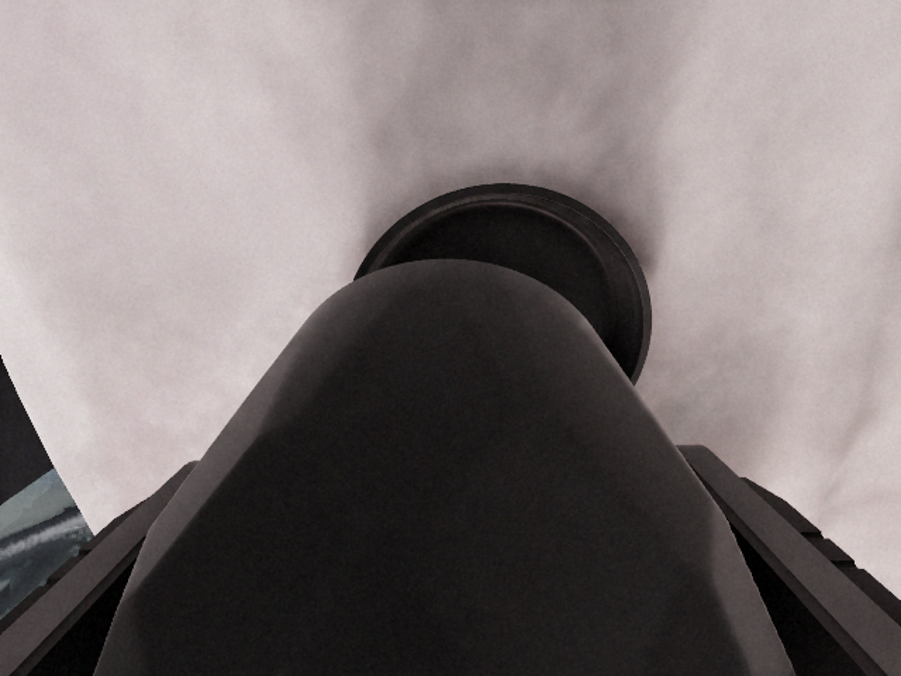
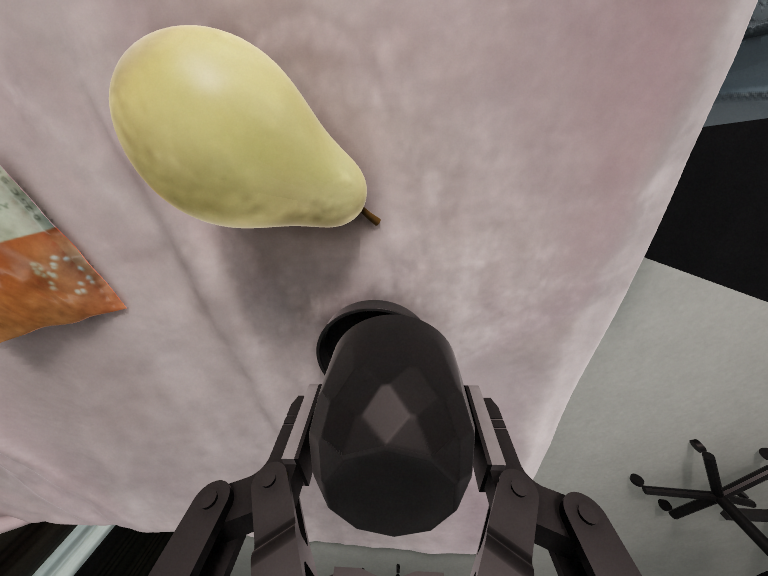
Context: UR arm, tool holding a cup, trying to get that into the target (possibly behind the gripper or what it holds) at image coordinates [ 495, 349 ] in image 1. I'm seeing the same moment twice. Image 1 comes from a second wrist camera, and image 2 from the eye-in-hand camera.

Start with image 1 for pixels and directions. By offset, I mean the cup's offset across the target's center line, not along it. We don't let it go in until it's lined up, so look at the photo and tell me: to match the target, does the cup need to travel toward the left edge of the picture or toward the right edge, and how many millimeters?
Toward the right edge, 14 mm
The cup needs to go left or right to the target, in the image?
Right
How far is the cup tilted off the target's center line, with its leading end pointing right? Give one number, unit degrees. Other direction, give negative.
1
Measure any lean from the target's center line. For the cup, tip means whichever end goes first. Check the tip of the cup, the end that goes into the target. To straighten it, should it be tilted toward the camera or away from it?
Away from it
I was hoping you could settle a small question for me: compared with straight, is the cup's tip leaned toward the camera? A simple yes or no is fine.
Yes
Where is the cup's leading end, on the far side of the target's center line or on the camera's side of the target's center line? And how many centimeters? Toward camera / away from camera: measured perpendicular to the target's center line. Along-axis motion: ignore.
0.8 cm to the far side
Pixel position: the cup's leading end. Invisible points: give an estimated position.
[447, 418]
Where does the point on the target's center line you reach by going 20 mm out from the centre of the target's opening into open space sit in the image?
[506, 386]
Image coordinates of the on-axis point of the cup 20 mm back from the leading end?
[445, 491]
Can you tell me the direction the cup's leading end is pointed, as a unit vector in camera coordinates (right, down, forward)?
[0.01, -0.47, 0.88]
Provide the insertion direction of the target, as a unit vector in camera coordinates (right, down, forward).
[0.00, -0.38, 0.93]
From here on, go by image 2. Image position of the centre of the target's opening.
[374, 359]
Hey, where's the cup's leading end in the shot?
[393, 370]
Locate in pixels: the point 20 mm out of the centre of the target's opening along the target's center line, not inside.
[372, 381]
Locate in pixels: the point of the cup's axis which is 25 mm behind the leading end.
[392, 402]
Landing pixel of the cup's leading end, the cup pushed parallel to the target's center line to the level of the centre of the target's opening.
[393, 349]
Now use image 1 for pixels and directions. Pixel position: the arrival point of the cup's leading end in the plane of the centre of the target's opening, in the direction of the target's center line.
[448, 379]
